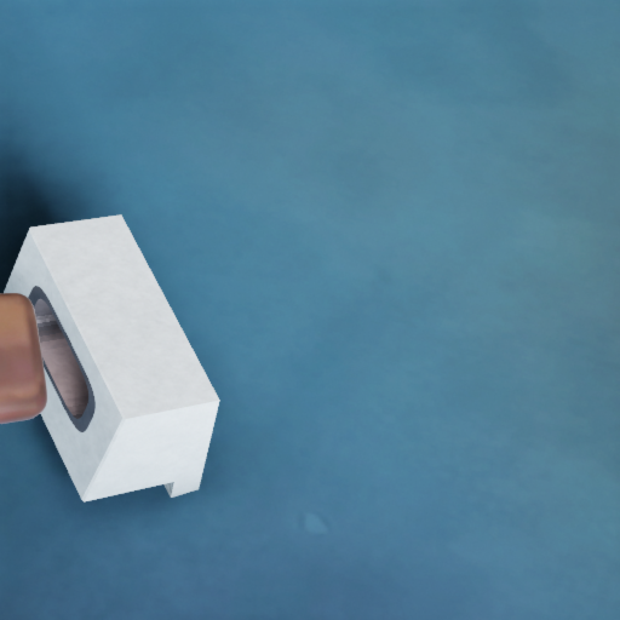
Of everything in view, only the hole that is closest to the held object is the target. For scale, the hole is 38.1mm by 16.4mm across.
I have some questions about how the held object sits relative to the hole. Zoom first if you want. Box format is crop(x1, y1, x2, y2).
crop(0, 230, 270, 500)
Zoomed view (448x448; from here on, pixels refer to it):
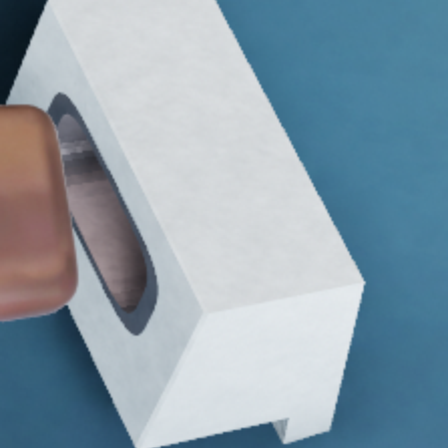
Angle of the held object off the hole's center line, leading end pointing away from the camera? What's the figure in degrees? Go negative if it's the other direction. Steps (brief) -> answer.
Leading end at (63, 207)
10 mm back along its center line: (6, 212)
If it were straight, that would be at (9, 216)
The difference has a component of 3.6 px farther from the camera
At about 2.51 px/mm, that's 3.6 / 2.51 = 1.4 mm
Its back end leans asin(1.4 / 10) = 8° that way, so its leading end points closer to the camera
Answer: -8
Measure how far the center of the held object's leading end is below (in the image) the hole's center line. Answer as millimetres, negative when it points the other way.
-2.0
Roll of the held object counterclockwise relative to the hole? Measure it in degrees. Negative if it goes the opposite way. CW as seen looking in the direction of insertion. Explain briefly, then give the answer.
Across its leading end, its midline runs from (49, 115) to (77, 300)
Matched to the hole, that would run from (40, 131) to (86, 285)
So it's rolled about 23° clockwise
Answer: -23
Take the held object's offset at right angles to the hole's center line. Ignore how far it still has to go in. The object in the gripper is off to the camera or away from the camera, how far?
To the camera, 11.0 mm.
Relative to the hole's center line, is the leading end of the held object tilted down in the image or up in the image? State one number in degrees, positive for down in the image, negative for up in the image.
5
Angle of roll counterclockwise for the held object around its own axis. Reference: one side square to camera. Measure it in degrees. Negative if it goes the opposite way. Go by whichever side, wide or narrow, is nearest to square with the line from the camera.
12
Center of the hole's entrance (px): (97, 213)
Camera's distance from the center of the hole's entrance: 58.5 cm
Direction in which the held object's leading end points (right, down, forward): [0.90, -0.07, 0.42]
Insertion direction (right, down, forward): [0.82, -0.15, 0.55]
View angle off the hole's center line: 64 degrees
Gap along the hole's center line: 11.5 mm
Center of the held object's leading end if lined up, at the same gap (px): (38, 223)
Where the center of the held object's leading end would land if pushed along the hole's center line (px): (123, 196)
